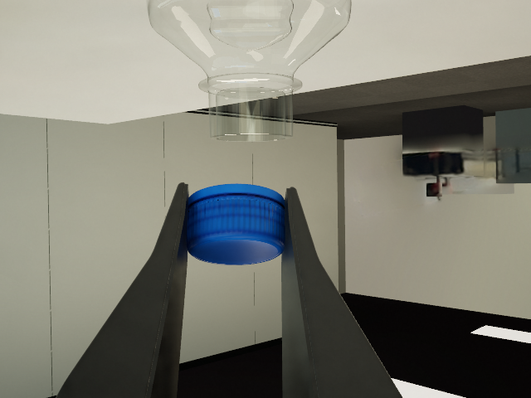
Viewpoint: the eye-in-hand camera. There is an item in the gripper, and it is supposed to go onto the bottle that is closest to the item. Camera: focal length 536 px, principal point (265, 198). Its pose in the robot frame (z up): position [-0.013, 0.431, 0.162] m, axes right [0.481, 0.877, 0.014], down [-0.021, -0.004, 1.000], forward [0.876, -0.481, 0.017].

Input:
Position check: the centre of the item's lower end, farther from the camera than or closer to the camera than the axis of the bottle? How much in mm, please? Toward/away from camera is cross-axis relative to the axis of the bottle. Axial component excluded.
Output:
Can't tell exactly from this view: probably between 0.0 mm and 14.0 mm farther. A closer look or another angle would help.
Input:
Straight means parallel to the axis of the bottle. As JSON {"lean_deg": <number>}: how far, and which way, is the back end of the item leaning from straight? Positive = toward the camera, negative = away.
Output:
{"lean_deg": 24}
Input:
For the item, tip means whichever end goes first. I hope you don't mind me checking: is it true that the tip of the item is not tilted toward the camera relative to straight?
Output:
Yes
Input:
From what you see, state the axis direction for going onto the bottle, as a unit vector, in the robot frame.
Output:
[0.00, 0.00, -1.00]
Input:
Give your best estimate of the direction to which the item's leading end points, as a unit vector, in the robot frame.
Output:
[0.35, -0.21, -0.91]
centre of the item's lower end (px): (236, 203)
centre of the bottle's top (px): (251, 138)
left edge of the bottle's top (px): (208, 138)
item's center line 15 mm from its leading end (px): (236, 247)
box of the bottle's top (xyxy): [209, 134, 292, 142]
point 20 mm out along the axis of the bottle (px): (252, 201)
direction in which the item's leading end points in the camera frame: [-0.03, -0.92, 0.39]
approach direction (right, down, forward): [-0.01, -1.00, -0.02]
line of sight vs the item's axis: 68°
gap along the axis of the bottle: 20.8 mm
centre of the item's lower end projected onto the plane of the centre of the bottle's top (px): (235, 139)
